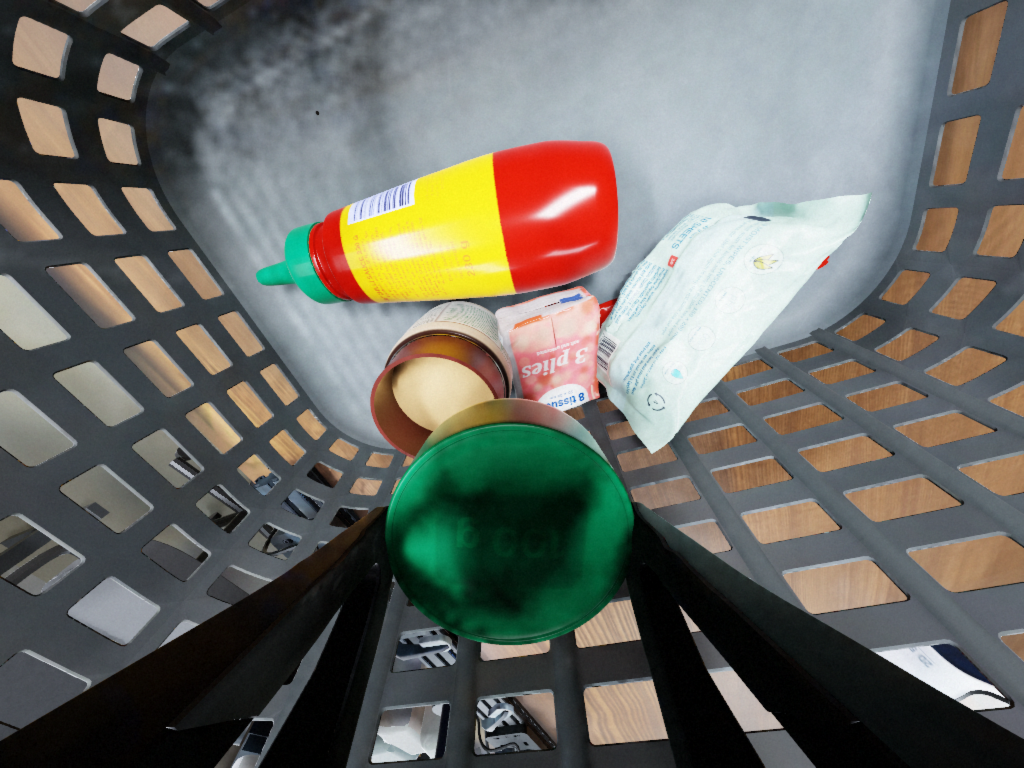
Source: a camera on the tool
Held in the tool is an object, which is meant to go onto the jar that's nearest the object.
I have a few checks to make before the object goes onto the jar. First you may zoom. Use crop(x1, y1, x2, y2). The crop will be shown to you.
crop(310, 220, 810, 720)
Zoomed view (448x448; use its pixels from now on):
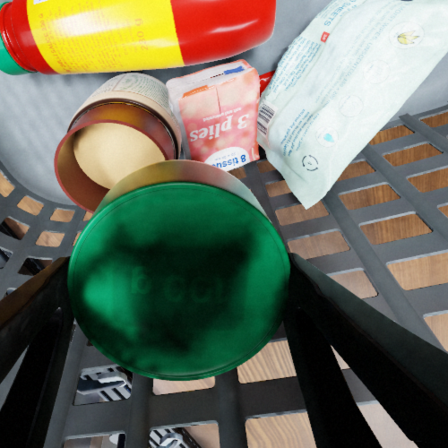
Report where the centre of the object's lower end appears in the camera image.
(179, 246)
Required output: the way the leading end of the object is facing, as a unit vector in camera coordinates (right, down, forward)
[0.00, -0.20, 0.98]
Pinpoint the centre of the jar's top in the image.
(113, 173)
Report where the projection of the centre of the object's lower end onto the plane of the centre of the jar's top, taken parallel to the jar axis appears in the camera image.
(181, 181)
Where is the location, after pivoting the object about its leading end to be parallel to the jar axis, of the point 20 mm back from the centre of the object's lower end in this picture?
(178, 294)
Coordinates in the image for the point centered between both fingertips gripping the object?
(179, 269)
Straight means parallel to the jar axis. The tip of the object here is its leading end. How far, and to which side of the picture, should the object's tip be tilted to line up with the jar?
2° to the left
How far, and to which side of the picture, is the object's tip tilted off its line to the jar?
2° to the right
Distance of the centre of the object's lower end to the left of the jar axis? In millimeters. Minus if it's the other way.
-34.5
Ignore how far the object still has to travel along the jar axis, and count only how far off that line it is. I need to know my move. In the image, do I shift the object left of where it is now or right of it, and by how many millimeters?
Left of it, 34.5 mm
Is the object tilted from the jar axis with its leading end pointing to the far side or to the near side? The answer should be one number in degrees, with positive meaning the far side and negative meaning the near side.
16
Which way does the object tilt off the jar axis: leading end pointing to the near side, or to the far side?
far side
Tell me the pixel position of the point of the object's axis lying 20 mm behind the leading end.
(179, 280)
